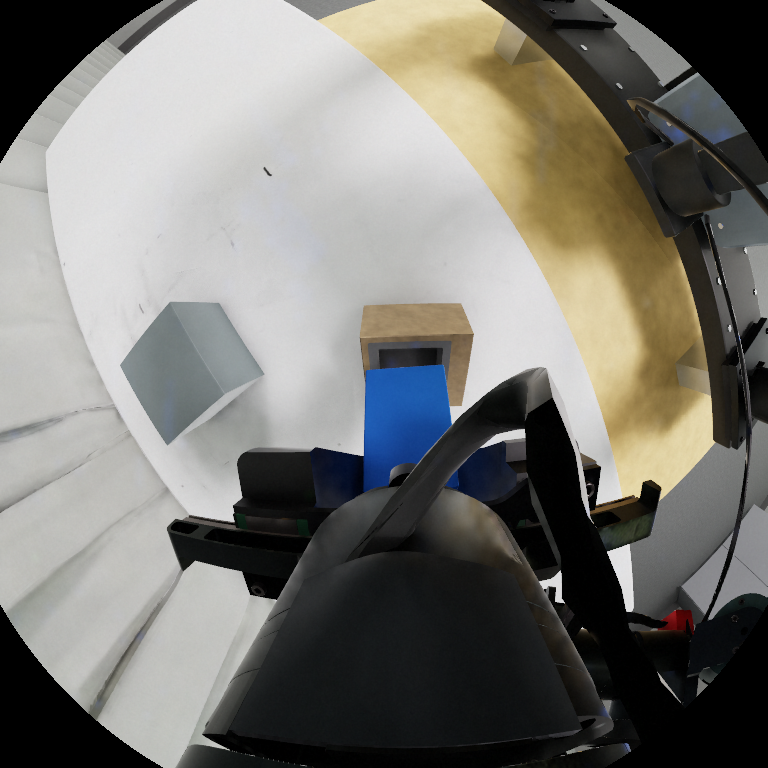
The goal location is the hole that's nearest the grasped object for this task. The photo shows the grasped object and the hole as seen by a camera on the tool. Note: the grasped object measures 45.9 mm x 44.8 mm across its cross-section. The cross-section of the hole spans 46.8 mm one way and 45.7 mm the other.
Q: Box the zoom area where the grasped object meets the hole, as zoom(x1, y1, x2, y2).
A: zoom(300, 270, 550, 520)
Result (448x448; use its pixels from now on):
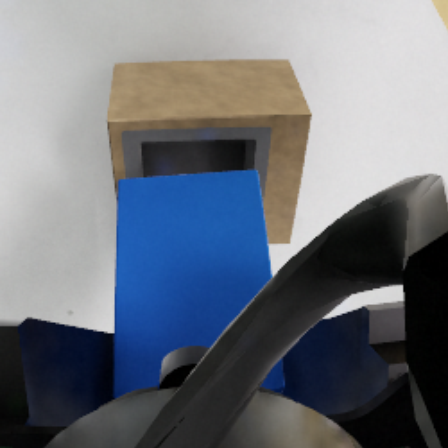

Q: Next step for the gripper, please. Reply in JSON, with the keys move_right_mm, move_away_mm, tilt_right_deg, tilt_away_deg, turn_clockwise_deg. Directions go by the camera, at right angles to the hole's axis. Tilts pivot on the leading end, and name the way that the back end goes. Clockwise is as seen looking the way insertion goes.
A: {"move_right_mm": 2.7, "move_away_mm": 13.9, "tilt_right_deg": 1, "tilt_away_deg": -14, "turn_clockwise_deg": 4}
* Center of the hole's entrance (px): [196, 187]
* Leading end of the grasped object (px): [191, 212]
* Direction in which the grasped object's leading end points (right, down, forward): [-0.01, -0.83, 0.55]
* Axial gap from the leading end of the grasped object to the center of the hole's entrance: 29.3 mm
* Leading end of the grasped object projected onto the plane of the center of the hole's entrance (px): [187, 160]
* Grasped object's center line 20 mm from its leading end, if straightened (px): [193, 254]
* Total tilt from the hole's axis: 14 degrees
